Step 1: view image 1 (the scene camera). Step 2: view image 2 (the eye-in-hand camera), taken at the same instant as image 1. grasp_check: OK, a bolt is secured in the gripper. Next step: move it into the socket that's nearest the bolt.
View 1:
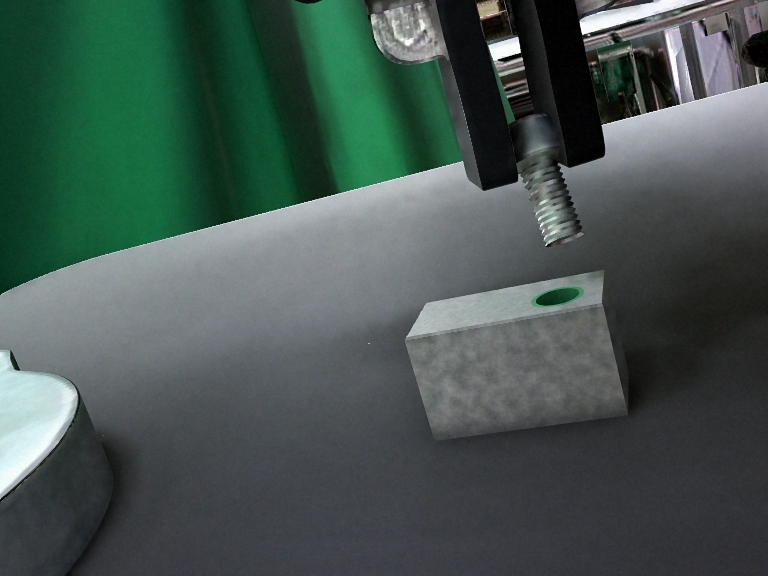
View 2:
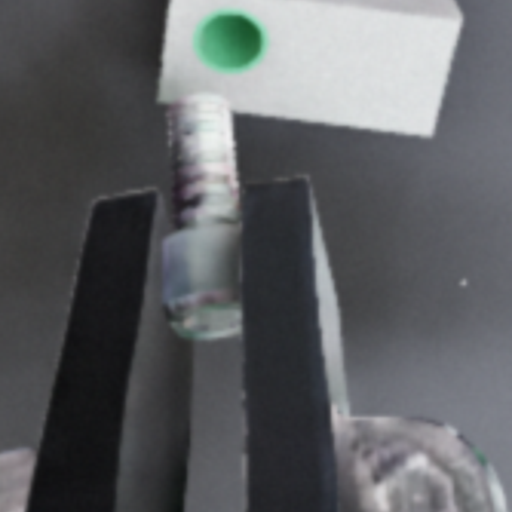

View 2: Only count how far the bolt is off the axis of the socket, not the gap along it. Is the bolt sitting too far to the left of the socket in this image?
Yes

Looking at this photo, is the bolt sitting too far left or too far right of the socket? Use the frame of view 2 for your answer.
It's sitting too far left.

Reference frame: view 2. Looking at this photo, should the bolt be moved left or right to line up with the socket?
It should be moved right.

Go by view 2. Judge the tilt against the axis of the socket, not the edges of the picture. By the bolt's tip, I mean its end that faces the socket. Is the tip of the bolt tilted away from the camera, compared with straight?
No

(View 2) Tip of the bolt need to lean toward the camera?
No

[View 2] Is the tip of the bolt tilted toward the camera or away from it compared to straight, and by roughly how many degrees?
Toward the camera, 24°

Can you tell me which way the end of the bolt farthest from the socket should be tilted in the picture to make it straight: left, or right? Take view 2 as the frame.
Left

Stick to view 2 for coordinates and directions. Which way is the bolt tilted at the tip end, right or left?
Left

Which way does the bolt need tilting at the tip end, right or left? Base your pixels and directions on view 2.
Right

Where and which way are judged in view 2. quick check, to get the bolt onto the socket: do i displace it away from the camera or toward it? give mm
toward the camera, 4 mm

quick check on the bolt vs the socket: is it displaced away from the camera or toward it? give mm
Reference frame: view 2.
away from the camera, 4 mm

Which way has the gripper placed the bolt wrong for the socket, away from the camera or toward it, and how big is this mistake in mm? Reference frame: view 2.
Away from the camera, 4 mm.
